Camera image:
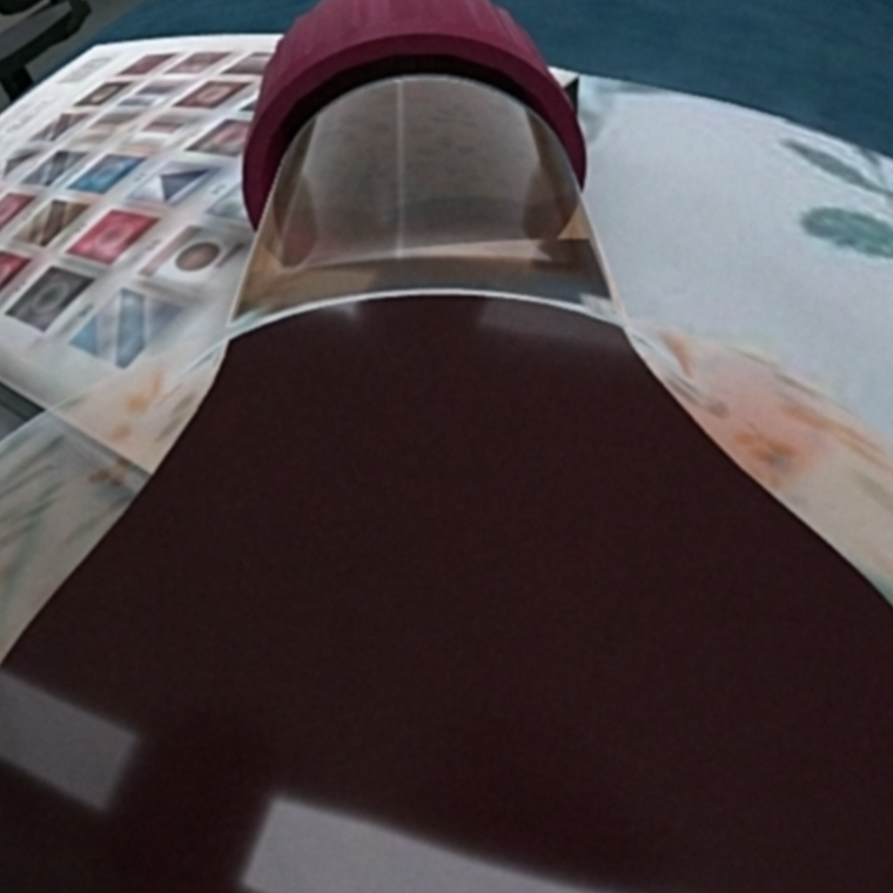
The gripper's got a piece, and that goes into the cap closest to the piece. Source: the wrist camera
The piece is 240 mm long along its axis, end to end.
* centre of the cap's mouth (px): (416,185)
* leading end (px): (425,208)
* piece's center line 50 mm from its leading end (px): (449,870)
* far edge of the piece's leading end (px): (443,316)
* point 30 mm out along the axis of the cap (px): (463,457)
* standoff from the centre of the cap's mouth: 4 mm
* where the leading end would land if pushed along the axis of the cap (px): (420,184)
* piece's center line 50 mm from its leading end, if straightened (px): (523,862)
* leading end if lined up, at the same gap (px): (421,209)
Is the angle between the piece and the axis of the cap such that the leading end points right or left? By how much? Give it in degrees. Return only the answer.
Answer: right, 4 deg
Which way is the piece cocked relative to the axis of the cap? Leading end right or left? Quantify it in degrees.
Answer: right, 4 deg
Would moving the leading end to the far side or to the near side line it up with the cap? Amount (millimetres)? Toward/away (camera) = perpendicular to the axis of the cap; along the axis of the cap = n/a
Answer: 0 mm
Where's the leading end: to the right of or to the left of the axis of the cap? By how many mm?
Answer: 0 mm
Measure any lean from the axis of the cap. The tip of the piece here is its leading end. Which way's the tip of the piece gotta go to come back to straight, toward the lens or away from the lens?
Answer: Toward
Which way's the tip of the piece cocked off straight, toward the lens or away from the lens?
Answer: Away
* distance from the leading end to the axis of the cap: 0 mm
